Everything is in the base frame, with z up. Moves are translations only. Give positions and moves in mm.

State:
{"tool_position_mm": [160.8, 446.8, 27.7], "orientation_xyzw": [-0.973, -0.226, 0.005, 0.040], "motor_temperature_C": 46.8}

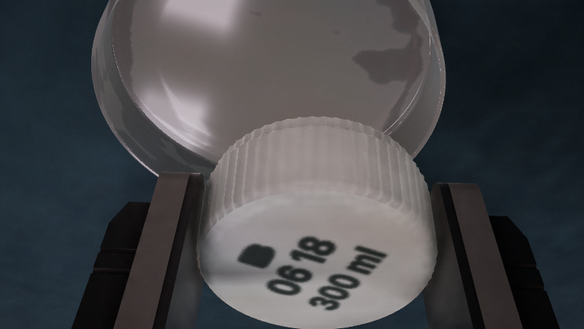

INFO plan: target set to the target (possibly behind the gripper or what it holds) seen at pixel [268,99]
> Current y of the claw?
446.8 mm
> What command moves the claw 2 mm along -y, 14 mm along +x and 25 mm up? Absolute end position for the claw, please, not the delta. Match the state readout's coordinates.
[174.8, 444.8, 52.7]
